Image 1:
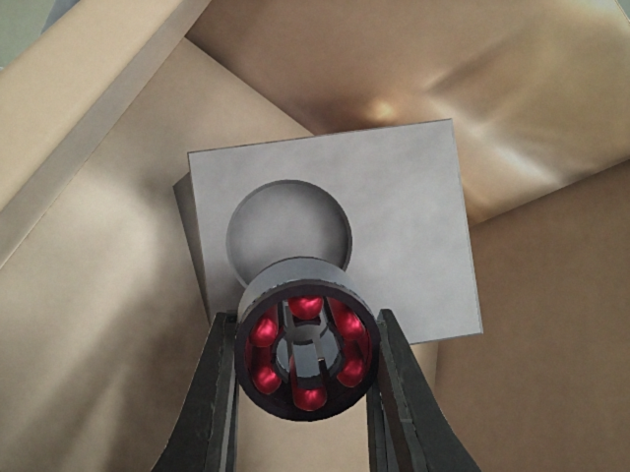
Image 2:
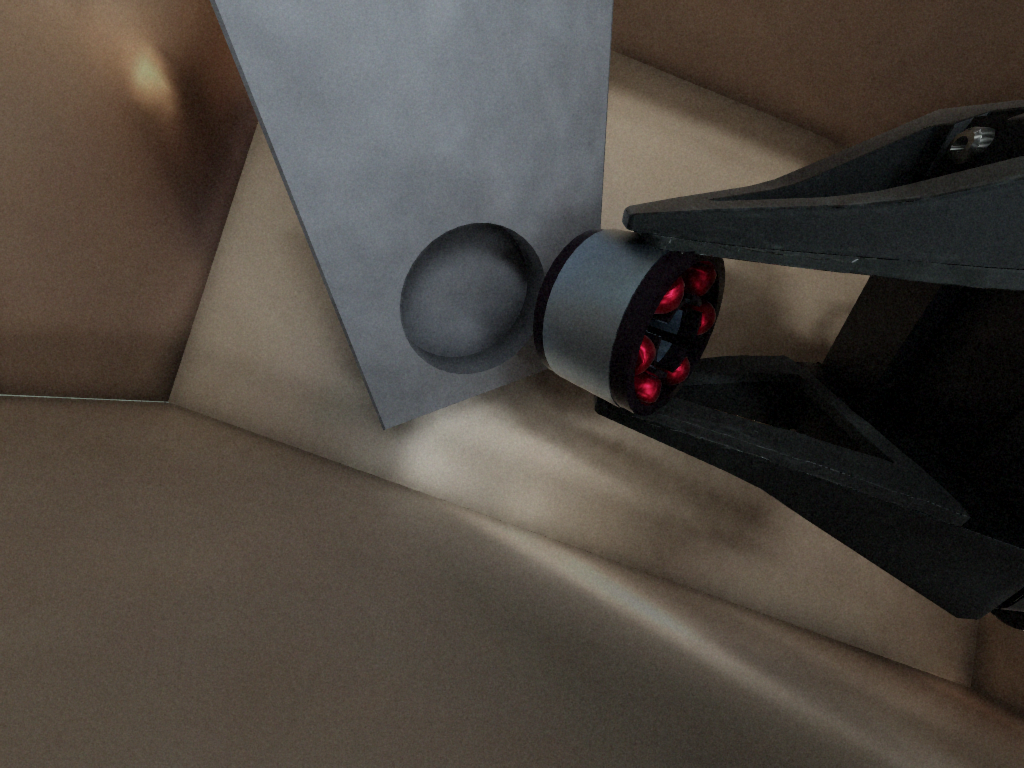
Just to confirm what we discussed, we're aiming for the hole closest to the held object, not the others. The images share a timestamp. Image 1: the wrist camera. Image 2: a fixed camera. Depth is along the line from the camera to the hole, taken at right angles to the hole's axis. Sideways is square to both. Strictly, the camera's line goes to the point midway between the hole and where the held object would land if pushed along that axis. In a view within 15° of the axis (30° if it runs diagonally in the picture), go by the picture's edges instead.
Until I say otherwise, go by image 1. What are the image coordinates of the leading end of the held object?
(301,315)
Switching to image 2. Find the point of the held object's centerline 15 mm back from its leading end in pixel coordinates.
(639,324)
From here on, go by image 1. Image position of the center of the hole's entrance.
(289,242)
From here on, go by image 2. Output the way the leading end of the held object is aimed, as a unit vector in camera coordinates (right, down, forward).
[-0.66, -0.40, 0.64]
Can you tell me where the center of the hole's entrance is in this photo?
(479,306)
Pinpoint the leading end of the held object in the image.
(585,306)
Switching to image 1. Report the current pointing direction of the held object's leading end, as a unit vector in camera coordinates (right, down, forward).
[-0.10, -0.23, 0.97]
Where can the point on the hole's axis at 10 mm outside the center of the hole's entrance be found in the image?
(289,242)
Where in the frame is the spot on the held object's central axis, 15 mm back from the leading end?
(305,338)
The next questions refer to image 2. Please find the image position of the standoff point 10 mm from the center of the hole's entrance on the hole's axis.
(495,321)
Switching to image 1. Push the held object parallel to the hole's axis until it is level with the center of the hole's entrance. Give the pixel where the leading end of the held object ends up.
(300,308)
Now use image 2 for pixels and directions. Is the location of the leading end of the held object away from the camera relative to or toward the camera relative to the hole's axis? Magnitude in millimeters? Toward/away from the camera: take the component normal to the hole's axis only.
14.4 mm away
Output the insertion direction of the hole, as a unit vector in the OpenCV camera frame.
[-0.45, -0.51, 0.73]
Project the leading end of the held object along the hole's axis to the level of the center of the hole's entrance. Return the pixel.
(548,284)
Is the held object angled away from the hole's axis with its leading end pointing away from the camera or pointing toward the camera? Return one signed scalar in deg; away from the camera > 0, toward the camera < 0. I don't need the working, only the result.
-10
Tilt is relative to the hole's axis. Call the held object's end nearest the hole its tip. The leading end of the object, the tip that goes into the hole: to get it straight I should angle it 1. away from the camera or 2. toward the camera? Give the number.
1
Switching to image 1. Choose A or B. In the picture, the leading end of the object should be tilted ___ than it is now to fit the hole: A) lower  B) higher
A
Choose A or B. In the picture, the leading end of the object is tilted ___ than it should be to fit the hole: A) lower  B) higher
B
